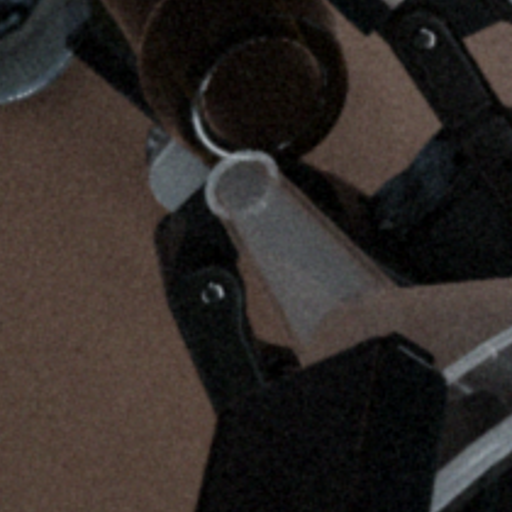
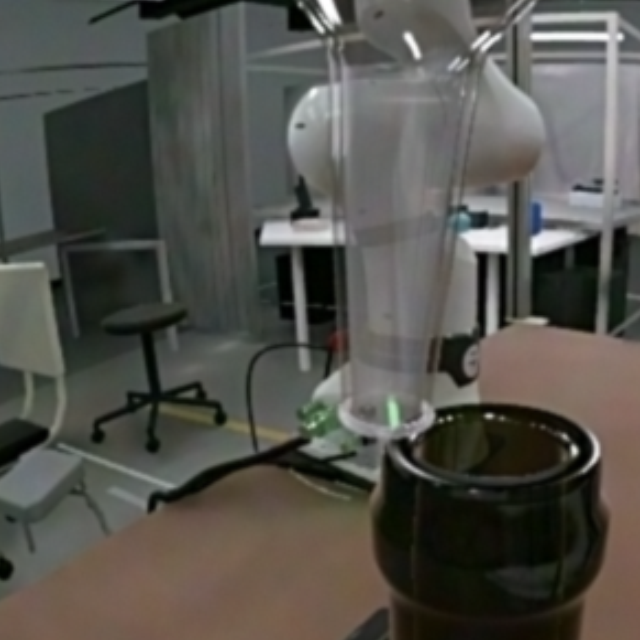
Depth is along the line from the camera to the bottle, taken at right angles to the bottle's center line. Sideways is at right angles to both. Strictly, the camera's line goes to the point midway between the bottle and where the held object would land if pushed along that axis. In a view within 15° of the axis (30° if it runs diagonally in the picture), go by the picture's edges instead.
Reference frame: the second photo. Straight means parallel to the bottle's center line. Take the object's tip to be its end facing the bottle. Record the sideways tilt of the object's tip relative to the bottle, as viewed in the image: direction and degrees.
Left, 4.5°
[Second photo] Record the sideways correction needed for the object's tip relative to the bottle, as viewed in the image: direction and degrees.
Right, 4.5°
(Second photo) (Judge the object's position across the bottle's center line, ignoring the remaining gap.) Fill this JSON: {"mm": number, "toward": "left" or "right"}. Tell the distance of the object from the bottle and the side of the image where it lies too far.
{"mm": 13.7, "toward": "left"}
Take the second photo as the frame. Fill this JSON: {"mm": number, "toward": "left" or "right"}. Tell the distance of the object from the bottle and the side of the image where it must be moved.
{"mm": 13.7, "toward": "right"}
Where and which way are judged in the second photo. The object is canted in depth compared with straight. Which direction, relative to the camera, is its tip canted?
Away from the camera
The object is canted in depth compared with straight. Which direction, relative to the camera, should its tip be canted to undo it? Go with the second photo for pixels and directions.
Toward the camera
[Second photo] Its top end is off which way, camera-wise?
Toward the camera.
